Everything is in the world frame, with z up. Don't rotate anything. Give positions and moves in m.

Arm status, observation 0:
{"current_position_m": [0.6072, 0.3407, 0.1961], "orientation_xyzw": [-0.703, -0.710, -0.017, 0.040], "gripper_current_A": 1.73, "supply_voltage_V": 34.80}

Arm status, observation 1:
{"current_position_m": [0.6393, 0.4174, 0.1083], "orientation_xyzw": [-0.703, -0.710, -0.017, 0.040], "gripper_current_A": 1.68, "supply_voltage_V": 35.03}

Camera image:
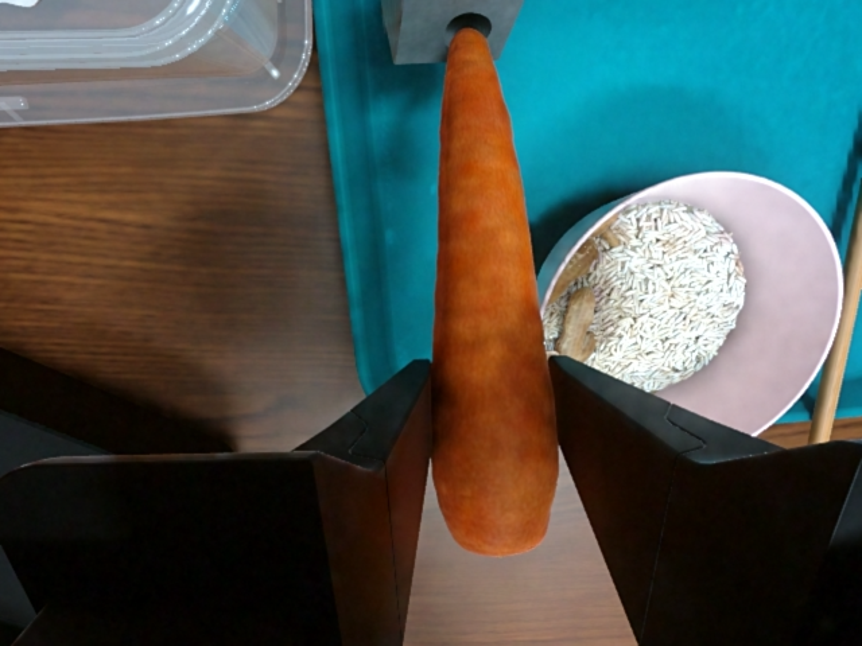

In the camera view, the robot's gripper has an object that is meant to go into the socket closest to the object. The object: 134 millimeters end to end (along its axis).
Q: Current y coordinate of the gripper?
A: 0.4174 m
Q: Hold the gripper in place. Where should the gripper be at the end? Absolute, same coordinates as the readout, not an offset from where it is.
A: [0.6393, 0.4174, 0.1083]
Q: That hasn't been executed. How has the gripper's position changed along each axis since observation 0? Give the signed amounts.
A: [0.0321, 0.0767, -0.0878]
